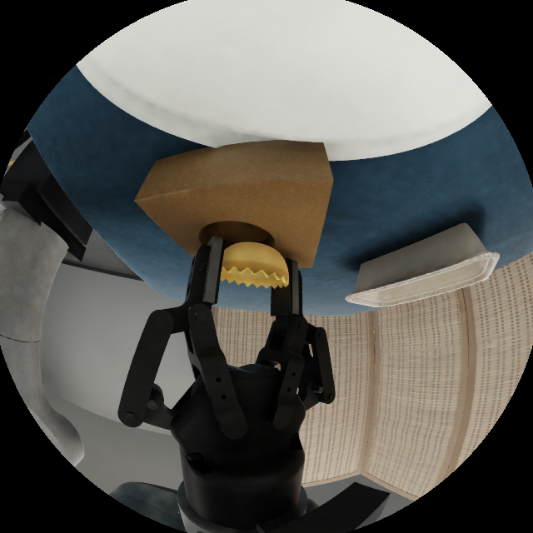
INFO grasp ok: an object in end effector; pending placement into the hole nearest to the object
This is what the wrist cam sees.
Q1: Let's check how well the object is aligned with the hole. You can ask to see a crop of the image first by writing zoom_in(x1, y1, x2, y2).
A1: zoom_in(170, 140, 390, 360)
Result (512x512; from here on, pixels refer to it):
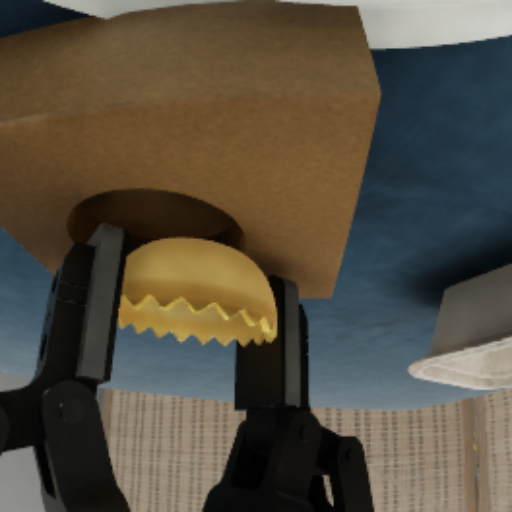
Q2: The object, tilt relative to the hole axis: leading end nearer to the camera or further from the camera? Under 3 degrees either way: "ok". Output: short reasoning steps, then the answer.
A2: If it were straight, the object would be seen about 64° from end-on
It's seen about 70° from end-on
Its back end leans 70 - 64 = 6° further from the camera, so its leading end points nearer to the camera
So: Nearer
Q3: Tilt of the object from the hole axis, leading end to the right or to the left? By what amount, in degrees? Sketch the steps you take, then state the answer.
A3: Leading end at [197, 253]
20 mm back along its center line: [187, 324]
If it were straight, that would be at [191, 323]
The difference has a component of 3.6 px to the left
At about 3.83 px/mm, that's 3.6 / 3.83 = 0.9 mm
Its back end leans asin(0.9 / 20) = 3° that way, so its leading end points to the right
So: 3 degrees right
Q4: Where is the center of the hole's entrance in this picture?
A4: [155, 239]
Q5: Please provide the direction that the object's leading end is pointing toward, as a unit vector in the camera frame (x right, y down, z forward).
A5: [0.11, -0.96, 0.26]
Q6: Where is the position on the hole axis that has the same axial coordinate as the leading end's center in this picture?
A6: [154, 246]
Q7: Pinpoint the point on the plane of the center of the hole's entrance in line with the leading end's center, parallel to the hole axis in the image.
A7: [198, 247]
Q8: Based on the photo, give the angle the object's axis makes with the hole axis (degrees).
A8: 7
